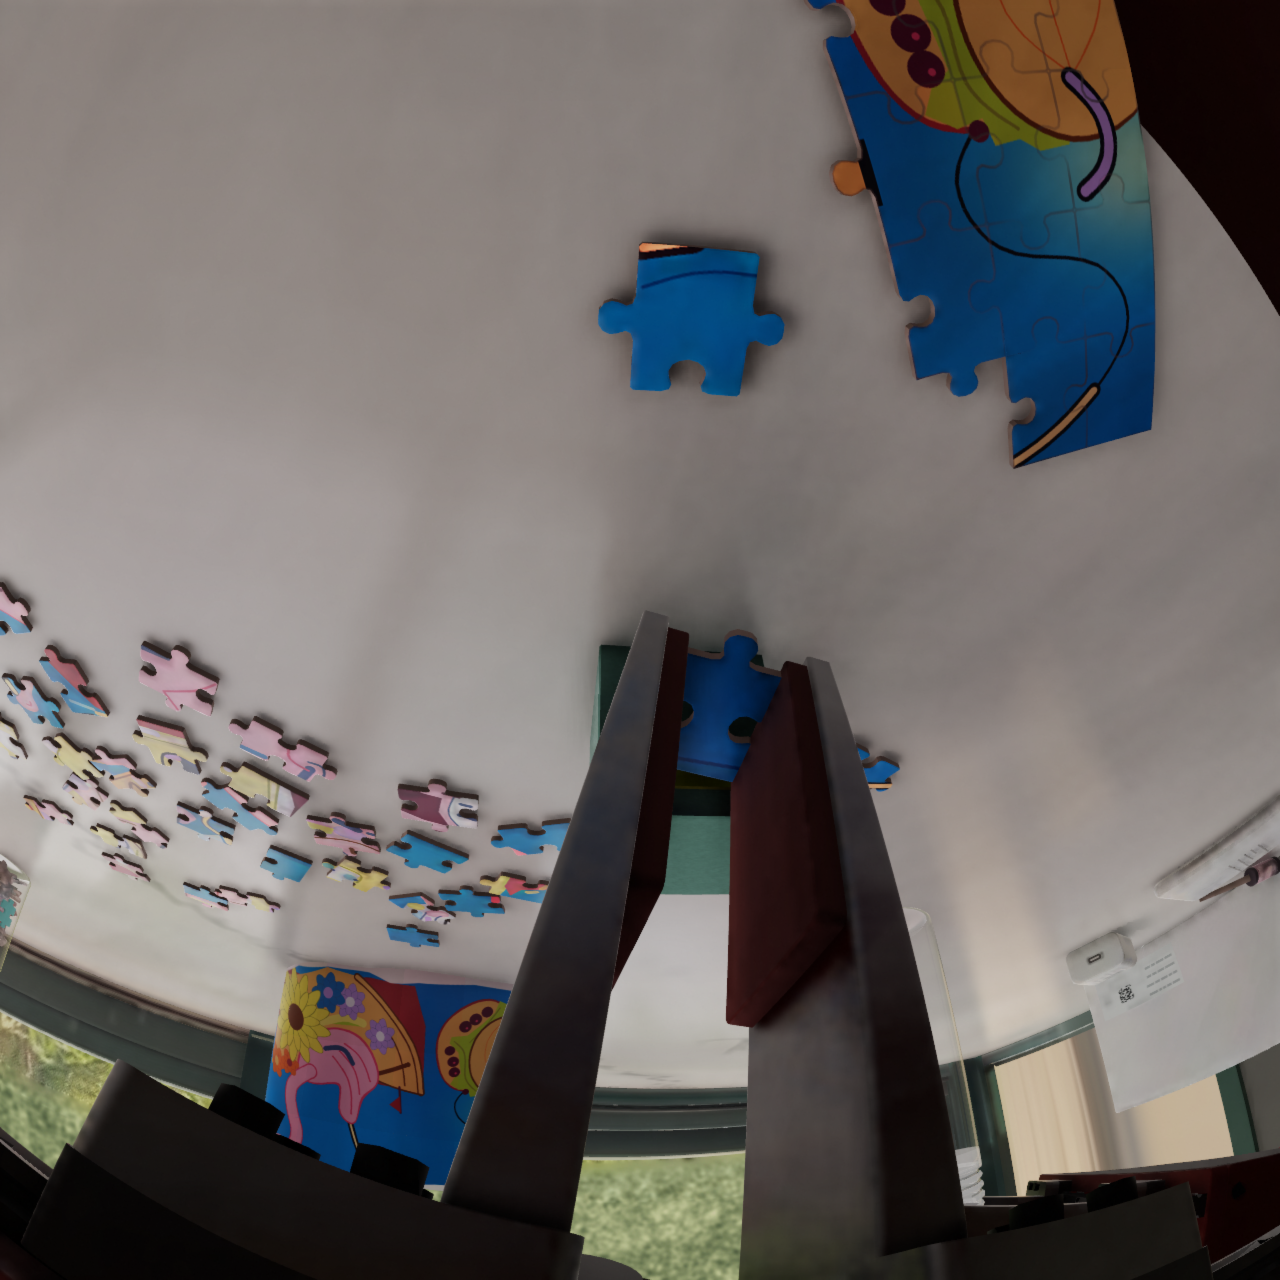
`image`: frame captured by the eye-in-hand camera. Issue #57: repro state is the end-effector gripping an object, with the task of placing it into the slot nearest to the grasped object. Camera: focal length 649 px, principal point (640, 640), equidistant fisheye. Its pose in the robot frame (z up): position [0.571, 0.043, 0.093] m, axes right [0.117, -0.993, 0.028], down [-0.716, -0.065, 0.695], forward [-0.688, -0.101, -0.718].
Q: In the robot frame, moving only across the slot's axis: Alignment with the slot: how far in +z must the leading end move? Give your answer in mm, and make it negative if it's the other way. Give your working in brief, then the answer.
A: Move right ≈ 0.1 mm, along [0.00, -0.95, 0.32]
Move away from the camera ≈ 1.9 mm, along [0.00, -0.32, -0.95]
z: 0.1 × 0.32 + 1.9 × -0.95 = -1.8 mm
Final answer: -1.8
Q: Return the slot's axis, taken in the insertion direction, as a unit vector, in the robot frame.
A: [-1.00, 0.00, 0.00]
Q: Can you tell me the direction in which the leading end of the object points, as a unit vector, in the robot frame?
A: [-0.97, 0.13, 0.18]
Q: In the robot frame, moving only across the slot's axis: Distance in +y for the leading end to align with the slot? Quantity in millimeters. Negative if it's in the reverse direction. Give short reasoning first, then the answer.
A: Move right ≈ 0.1 mm, along [0.00, -0.95, 0.32]
Move away from the camera ≈ 1.9 mm, along [0.00, -0.32, -0.95]
y: 0.1 × -0.95 + 1.9 × -0.32 = -0.7 mm
Final answer: -0.7
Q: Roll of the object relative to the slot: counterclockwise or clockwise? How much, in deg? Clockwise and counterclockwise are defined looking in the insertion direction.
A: clockwise, 9 degrees
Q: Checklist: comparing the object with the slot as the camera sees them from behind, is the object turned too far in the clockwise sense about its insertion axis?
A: Yes
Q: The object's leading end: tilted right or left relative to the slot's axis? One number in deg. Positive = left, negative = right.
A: +4
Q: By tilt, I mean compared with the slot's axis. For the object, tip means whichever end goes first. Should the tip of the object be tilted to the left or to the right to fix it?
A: The tip should be tilted to the right.
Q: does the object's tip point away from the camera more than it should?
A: no
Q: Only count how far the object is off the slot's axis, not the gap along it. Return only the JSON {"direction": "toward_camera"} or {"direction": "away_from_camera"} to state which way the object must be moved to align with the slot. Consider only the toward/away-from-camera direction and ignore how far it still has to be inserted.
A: {"direction": "away_from_camera"}
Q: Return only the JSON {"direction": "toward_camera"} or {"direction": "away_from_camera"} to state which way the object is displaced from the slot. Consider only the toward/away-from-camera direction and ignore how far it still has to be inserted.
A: {"direction": "toward_camera"}
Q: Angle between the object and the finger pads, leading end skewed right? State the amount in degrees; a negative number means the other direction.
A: 0
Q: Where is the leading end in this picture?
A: (690, 769)
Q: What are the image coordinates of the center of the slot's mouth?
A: (689, 773)
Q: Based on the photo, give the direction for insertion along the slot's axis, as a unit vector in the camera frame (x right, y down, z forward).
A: [-0.12, 0.72, 0.69]
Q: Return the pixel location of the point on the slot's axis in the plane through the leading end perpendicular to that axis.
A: (694, 760)
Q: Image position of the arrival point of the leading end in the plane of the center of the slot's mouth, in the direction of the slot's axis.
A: (686, 783)
